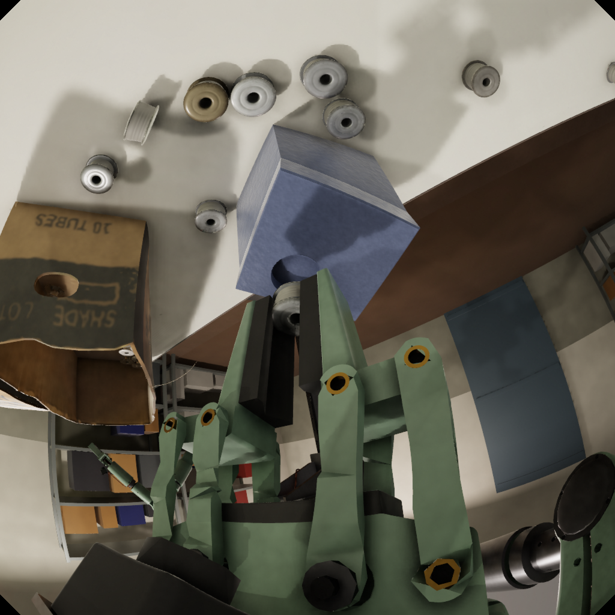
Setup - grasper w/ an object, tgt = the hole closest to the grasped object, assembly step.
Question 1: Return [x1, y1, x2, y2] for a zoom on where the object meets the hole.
[220, 220, 330, 330]
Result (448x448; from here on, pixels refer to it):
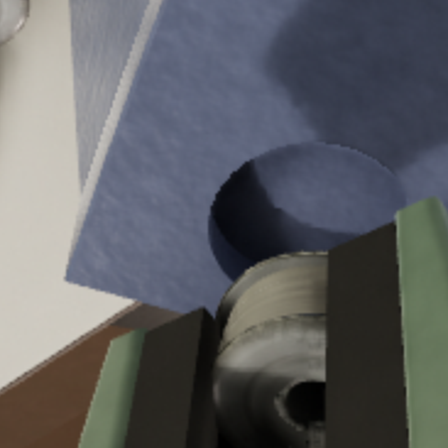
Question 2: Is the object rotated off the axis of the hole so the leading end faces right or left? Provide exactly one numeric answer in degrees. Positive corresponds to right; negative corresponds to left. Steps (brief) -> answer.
Leading end at [316, 328]
10 mm back along its center line: [314, 392]
If it were straight, that would be at [321, 392]
The difference has a component of 6.7 px left
At about 9.86 px/mm, that's 6.7 / 9.86 = 0.7 mm
Its back end leans asin(0.7 / 10) = 4° that way, so its leading end points right
Answer: 4
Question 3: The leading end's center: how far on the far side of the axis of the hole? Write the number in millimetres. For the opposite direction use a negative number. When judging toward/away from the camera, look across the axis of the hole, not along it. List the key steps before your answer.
Leading end at [316, 328], hole at [310, 229]
Gap along the axis ≈ 20.4 mm
Pushed straight in, it lands at [309, 217]
Its miss has a component of 11.9 px towards the camera
Scale that way ≈ 6.65 px/mm
Offset = 11.9 / 6.65 = 1.8 mm
Answer: -1.8
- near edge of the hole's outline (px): [305, 142]
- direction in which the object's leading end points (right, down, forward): [0.00, -0.67, 0.75]
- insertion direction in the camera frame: [-0.07, -0.67, 0.74]
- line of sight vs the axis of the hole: 36°
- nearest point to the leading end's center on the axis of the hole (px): [318, 340]
